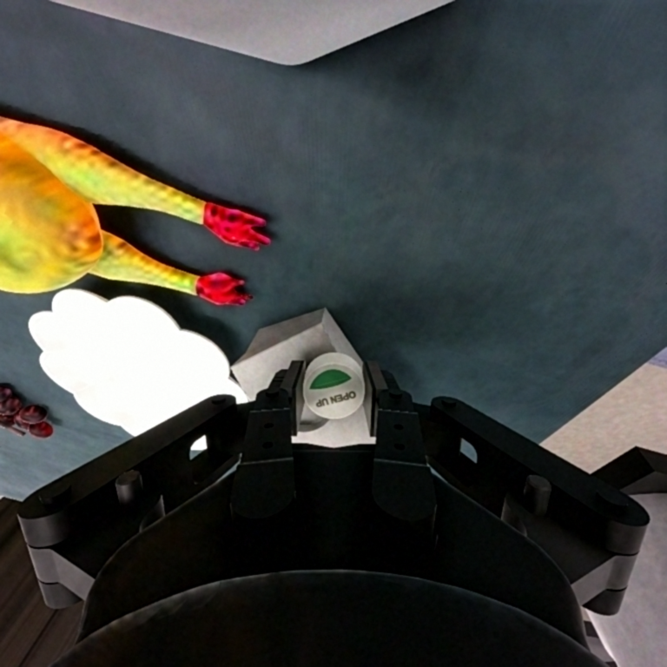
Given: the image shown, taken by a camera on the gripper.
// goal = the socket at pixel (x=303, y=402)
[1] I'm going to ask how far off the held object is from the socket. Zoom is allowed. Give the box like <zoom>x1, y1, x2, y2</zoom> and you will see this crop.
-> <zoom>190, 250, 420, 480</zoom>
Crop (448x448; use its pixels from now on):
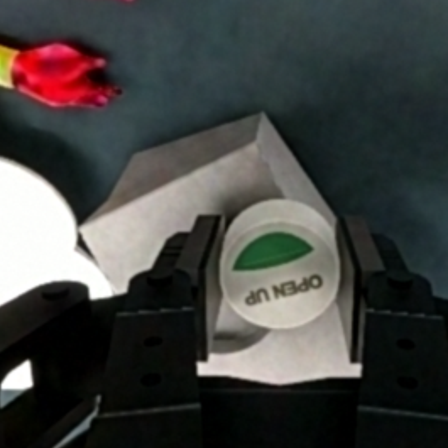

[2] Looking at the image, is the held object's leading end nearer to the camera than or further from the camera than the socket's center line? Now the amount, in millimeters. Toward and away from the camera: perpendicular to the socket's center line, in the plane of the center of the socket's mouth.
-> 17.2 mm nearer

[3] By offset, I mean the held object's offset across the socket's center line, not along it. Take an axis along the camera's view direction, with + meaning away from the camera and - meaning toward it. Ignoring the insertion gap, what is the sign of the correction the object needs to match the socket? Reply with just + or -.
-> +

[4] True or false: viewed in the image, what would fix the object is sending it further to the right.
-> False

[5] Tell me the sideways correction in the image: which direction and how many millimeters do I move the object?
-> Left, 15.6 mm

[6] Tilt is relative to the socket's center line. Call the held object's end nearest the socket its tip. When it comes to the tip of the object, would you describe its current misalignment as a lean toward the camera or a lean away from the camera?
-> Toward

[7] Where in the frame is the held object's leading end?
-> [279, 253]

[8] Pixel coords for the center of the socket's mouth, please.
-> [219, 296]

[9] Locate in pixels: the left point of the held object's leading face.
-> [222, 247]

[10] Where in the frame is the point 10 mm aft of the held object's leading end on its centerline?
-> [279, 269]

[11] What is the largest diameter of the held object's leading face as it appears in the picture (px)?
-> 114

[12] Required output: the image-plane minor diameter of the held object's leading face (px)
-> 105

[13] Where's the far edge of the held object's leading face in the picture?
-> [273, 304]

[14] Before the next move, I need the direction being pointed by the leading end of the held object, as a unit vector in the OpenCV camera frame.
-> [0.00, -0.26, 0.96]

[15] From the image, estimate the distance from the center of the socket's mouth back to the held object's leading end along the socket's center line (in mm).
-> 6.0

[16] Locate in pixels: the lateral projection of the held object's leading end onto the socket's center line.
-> [217, 305]

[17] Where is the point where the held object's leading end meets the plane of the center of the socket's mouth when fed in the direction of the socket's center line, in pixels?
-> [279, 245]

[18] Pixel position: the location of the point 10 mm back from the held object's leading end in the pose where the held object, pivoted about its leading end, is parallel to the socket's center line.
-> [280, 266]
